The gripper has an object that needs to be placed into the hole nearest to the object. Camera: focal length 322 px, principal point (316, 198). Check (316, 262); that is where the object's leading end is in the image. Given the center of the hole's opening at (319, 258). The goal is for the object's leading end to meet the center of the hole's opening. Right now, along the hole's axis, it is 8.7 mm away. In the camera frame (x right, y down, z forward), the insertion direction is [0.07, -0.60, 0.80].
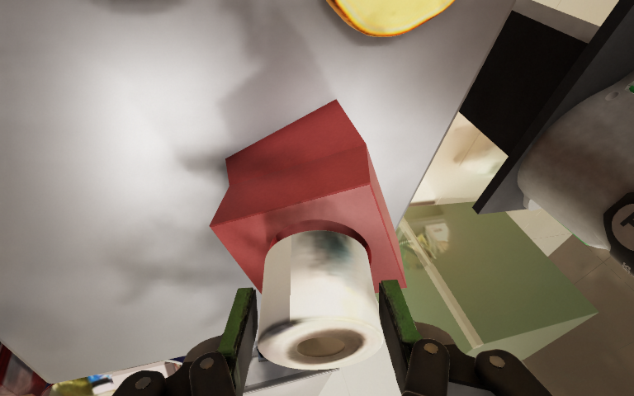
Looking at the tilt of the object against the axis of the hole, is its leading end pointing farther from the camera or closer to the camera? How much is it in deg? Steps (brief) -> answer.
If it were straight, the object would be seen about 48° from end-on
It's seen about 55° from end-on
Its tail end leans 55 - 48 = 7° farther from the camera, so its leading end points closer to the camera
Answer: 7° closer
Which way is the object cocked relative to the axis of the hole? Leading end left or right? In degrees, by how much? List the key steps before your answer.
Leading end at (316, 262)
30 mm back along its center line: (319, 313)
If it were straight, that would be at (312, 309)
The difference has a component of 7.1 px right
At about 2.03 px/mm, that's 7.1 / 2.03 = 3.5 mm
Its tail end leans asin(3.5 / 30) = 7° that way, so its leading end points left
Answer: 7° left
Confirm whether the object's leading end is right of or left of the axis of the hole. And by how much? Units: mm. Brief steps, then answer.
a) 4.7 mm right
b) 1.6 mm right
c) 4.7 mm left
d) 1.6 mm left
Leading end at (316, 262), hole at (319, 258)
Gap along the axis ≈ 8.7 mm
Pushed straight in, it lands at (317, 251)
Its miss has a component of 2.8 px left
Scale that way ≈ 1.7 px/mm
Offset = 2.8 / 1.7 = 1.6 mm
Answer: d
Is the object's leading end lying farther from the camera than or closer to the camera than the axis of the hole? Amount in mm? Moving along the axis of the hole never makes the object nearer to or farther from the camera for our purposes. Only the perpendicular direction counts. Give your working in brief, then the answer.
Leading end at (316, 262), hole at (319, 258)
Gap along the axis ≈ 8.7 mm
Pushed straight in, it lands at (317, 251)
Its miss has a component of 6.8 px closer to the camera
Scale that way ≈ 1.17 px/mm
Offset = 6.8 / 1.17 = 5.8 mm
Answer: 5.8 mm closer
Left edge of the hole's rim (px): (269, 253)
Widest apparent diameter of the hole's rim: 103 px
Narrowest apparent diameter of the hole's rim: 70 px
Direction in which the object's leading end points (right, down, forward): [-0.04, -0.69, 0.73]
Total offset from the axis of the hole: 6.0 mm
